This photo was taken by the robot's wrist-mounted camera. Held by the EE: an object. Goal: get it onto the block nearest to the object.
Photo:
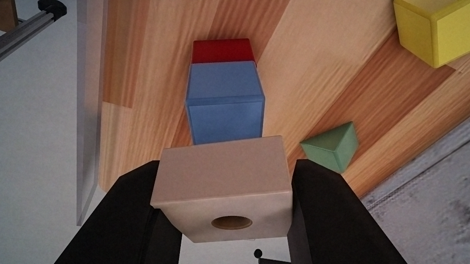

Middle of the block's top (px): (228, 158)
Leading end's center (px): (231, 171)
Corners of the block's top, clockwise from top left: (183, 102), (266, 97), (257, 195), (203, 199)
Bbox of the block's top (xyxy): [183, 97, 266, 199]
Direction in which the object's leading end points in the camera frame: [-0.02, -0.77, 0.63]
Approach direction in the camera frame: [-0.08, -0.68, 0.73]
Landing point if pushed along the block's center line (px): (227, 117)
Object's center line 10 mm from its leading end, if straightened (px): (234, 203)
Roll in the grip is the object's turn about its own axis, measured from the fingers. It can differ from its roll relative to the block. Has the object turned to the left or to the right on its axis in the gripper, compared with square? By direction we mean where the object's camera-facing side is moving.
Left
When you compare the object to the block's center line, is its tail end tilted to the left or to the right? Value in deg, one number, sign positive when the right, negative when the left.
-3.8
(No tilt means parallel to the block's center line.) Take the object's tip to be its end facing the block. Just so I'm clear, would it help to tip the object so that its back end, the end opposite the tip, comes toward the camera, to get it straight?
Yes
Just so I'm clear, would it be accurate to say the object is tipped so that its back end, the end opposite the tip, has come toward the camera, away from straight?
No
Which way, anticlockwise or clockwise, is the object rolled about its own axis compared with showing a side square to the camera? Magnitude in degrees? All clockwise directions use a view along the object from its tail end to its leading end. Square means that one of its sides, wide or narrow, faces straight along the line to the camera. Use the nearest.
Anticlockwise, 10.9°
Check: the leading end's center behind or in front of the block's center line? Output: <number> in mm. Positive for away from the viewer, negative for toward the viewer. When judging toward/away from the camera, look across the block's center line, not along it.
-22.2
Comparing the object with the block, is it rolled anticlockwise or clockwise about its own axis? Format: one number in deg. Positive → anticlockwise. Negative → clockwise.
10.1
